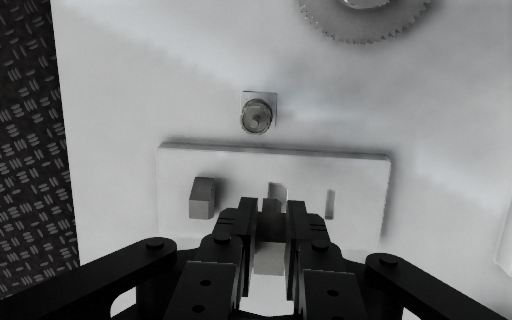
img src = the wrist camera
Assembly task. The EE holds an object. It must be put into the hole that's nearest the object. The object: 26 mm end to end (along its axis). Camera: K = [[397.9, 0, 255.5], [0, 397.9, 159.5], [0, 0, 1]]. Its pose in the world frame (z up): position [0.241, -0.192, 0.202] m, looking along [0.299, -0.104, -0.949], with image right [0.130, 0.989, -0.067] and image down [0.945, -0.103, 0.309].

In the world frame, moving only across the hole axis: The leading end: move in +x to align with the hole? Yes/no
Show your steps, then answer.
Move right ≈ 2.4 mm, along [0.16, 0.99, 0.00]
Move away from the camera ≈ 5.3 mm, along [0.99, -0.16, 0.00]
x: 2.4 × 0.16 + 5.3 × 0.99 = 5.6 mm
Final answer: Yes

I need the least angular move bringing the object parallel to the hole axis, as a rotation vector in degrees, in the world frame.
[-3, -20, 0]

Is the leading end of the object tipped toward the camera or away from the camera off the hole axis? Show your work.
If it were straight, the object would be seen about 26° from end-on
It's seen about 46° from end-on
Its tail end leans 46 - 26 = 20° away from the camera, so its leading end points toward the camera
Final answer: Toward

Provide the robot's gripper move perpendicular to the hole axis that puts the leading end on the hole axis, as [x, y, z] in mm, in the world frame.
[5.6, 1.5, 0.0]

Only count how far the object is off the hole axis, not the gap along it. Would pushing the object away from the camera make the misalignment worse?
No

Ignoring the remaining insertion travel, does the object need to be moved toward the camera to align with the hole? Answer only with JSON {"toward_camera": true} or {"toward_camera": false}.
{"toward_camera": false}
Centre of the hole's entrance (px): (277, 200)
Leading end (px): (271, 211)
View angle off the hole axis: 24°
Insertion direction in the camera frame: [0.07, -0.31, 0.95]
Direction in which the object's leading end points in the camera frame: [0.07, -0.63, 0.78]
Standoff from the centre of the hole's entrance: 25.4 mm
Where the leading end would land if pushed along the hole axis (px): (273, 190)
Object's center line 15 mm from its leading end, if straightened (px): (270, 227)
